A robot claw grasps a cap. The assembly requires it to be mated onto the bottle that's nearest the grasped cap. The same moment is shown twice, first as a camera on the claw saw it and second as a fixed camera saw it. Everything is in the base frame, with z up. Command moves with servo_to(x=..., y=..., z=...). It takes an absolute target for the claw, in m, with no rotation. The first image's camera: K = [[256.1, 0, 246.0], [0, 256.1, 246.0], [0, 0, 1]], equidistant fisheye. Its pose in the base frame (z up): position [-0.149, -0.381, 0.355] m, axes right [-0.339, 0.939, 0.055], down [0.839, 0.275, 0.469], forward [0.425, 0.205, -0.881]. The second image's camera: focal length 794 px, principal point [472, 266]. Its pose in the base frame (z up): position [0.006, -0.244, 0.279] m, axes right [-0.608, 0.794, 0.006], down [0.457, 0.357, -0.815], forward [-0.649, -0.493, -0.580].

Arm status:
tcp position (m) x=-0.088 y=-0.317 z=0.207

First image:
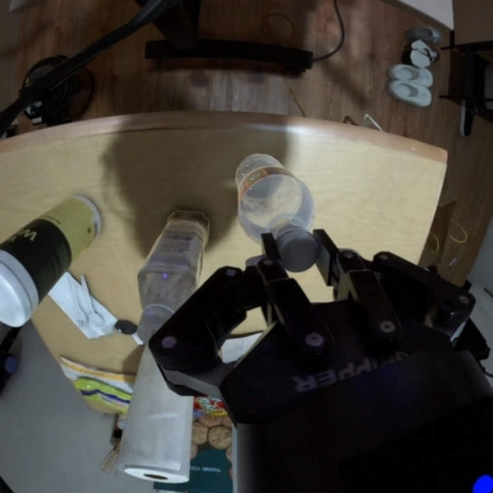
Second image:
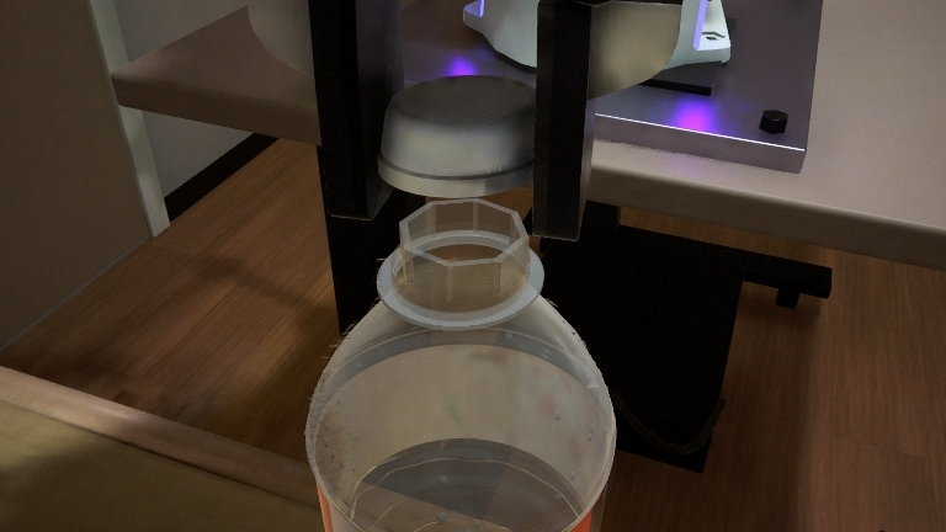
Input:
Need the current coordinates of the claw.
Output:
x=-0.088 y=-0.317 z=0.207
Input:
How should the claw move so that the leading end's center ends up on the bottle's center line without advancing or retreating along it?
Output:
servo_to(x=-0.088, y=-0.317, z=0.207)
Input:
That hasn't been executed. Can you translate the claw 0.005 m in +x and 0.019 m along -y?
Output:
servo_to(x=-0.083, y=-0.336, z=0.207)
